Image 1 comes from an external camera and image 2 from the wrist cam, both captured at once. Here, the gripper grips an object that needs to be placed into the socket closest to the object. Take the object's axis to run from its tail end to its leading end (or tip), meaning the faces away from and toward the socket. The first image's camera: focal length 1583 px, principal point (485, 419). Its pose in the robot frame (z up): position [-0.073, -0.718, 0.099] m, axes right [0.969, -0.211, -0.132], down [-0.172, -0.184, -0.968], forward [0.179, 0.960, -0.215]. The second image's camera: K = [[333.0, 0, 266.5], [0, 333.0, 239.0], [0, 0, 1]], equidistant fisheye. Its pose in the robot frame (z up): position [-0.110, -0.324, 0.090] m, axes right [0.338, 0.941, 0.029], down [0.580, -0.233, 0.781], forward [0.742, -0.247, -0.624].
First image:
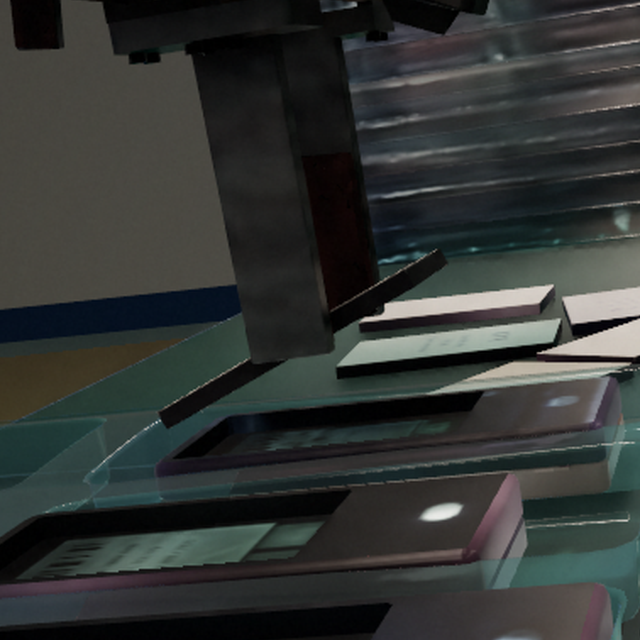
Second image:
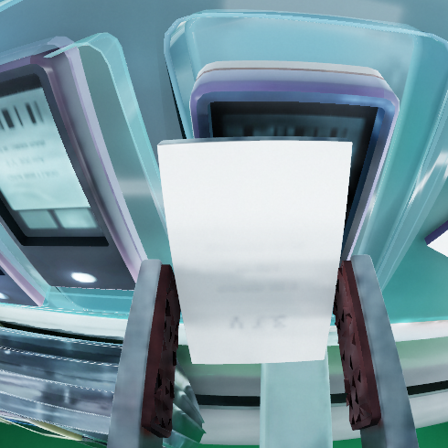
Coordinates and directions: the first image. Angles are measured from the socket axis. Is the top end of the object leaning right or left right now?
Left

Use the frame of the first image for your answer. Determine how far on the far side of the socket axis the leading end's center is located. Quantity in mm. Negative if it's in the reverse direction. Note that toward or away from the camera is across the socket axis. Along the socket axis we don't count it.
-10.0

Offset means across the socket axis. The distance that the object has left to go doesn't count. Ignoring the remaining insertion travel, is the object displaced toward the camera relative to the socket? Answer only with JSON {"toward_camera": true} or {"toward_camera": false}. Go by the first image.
{"toward_camera": true}

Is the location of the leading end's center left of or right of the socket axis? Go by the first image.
left

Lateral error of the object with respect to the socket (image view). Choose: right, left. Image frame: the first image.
Left

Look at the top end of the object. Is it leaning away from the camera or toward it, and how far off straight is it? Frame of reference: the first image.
Away from the camera, 7.8 degrees

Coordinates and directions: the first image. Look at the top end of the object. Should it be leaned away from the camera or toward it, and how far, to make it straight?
Toward the camera, 7.8 degrees
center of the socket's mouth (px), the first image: (333, 424)
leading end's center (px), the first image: (312, 344)
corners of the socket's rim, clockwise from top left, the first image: (168, 460), (227, 416), (486, 390), (457, 432)
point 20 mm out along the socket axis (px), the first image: (321, 343)
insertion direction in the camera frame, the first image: [0.13, 0.97, 0.21]
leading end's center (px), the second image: (256, 265)
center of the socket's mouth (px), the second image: (289, 203)
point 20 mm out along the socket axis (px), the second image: (294, 258)
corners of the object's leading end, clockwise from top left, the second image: (161, 140), (347, 137), (321, 349), (193, 353)
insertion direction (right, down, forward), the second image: [-0.03, -0.78, 0.62]
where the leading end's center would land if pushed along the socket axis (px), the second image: (255, 205)
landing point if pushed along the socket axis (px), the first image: (326, 433)

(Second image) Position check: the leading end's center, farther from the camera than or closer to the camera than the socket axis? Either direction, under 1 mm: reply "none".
none
